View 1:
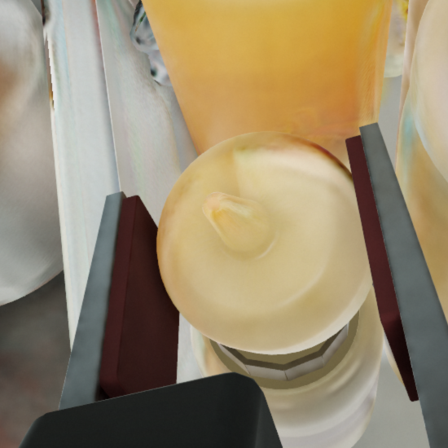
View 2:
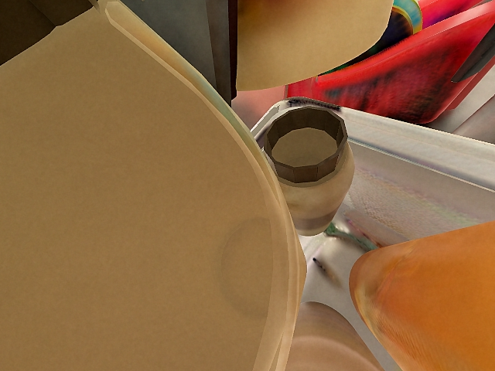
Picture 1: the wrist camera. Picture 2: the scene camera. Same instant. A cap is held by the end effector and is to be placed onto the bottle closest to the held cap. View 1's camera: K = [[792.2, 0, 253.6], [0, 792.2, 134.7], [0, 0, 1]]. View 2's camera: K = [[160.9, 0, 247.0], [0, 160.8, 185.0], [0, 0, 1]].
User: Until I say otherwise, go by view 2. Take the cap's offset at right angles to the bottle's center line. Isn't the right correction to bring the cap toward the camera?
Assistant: No

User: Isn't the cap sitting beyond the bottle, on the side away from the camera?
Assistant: No

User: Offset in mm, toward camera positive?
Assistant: 1.5 mm

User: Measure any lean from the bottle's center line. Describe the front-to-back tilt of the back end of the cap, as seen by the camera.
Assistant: Leaning away from the camera

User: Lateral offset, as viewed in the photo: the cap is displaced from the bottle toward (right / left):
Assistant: Left

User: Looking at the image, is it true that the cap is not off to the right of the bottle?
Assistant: Yes
